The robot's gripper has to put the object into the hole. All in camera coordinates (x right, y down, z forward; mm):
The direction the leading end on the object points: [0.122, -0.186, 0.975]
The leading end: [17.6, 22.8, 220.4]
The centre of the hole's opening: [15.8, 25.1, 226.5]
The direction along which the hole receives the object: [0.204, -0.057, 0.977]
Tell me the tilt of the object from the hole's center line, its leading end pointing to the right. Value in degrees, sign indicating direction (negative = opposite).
-5
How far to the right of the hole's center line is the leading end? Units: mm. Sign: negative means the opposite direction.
+3
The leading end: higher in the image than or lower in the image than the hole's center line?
higher
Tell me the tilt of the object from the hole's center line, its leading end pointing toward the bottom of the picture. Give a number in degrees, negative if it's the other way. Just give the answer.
-7
